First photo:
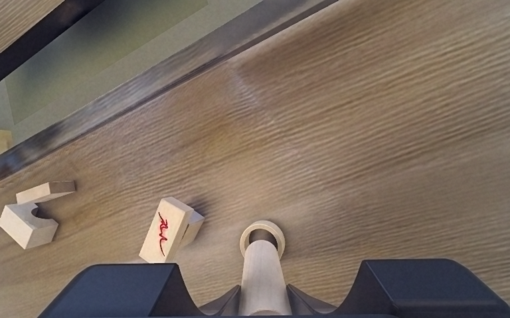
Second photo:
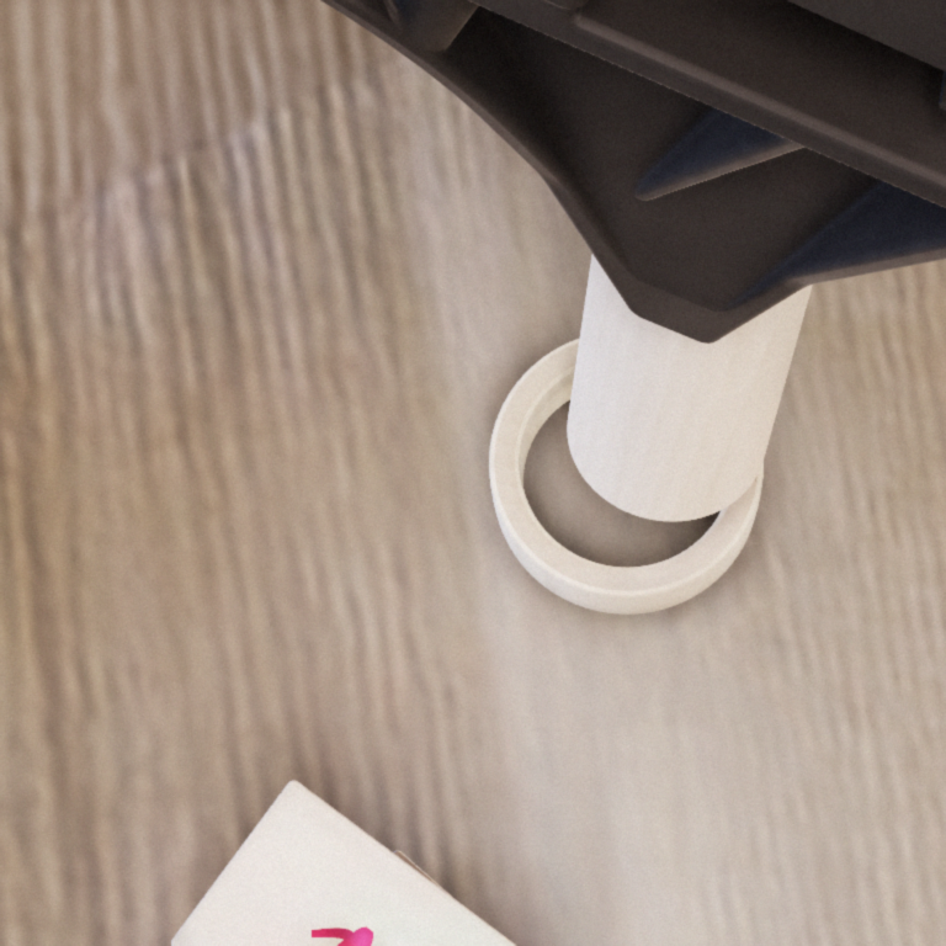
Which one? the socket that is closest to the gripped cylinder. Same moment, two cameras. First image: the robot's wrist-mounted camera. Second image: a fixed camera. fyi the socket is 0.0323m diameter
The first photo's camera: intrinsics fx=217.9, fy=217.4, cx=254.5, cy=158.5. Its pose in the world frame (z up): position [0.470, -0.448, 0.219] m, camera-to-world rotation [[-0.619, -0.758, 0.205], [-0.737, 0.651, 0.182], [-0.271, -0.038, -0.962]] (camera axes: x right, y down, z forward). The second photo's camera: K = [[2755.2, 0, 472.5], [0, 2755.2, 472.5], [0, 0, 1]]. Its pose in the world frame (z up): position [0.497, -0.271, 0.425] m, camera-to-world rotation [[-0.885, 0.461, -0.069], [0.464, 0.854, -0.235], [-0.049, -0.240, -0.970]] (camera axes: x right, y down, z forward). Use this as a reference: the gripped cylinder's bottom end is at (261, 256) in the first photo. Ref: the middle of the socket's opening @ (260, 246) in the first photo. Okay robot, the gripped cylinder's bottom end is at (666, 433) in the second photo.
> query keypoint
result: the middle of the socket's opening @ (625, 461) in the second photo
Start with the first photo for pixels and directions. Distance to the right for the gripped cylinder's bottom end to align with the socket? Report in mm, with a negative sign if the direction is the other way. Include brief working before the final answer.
Leading end at (261, 256), socket at (260, 246)
Gap along the axis ≈ 9.4 mm
Pushed straight in, it lands at (263, 252)
Its miss has a component of 3.2 px to the right
Scale that way ≈ 1.03 px/mm
Offset = 3.2 / 1.03 = 3.1 mm
Final answer: -3.1

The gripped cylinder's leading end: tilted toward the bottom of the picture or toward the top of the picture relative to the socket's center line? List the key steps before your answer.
Leading end at (261, 256)
50 mm back along its center line: (263, 289)
If it were straight, that would be at (243, 285)
The difference has a component of 2.8 px toward the bottom of the picture
At about 1.51 px/mm, that's 2.8 / 1.51 = 1.9 mm
Its tail end leans asin(1.9 / 50) = 2° that way, so its leading end points toward the top of the picture
Final answer: Up

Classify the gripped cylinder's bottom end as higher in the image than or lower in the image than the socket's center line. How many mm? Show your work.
Leading end at (261, 256), socket at (260, 246)
Gap along the axis ≈ 9.4 mm
Pushed straight in, it lands at (263, 252)
Its miss has a component of 6.0 px toward the bottom of the picture
Scale that way ≈ 1.07 px/mm
Offset = 6.0 / 1.07 = 5.6 mm
Final answer: 5.6 mm lower

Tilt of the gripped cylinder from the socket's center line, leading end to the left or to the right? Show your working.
Leading end at (261, 256)
50 mm back along its center line: (263, 289)
If it were straight, that would be at (243, 285)
The difference has a component of 19.2 px to the right
At about 1.44 px/mm, that's 19.2 / 1.44 = 13.3 mm
Its tail end leans asin(13.3 / 50) = 15° that way, so its leading end points to the left
Final answer: Left

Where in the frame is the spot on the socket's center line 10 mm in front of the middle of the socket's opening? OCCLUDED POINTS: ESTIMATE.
(257, 250)

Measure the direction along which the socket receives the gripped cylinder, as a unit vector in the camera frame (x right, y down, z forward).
[0.27, 0.04, 0.96]

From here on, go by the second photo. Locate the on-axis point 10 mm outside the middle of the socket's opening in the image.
(625, 444)

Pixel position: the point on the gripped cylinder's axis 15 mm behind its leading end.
(677, 382)

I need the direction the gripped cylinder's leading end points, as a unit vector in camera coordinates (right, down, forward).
[-0.05, 0.48, 0.88]

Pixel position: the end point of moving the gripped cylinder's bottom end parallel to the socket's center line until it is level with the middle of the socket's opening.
(665, 448)
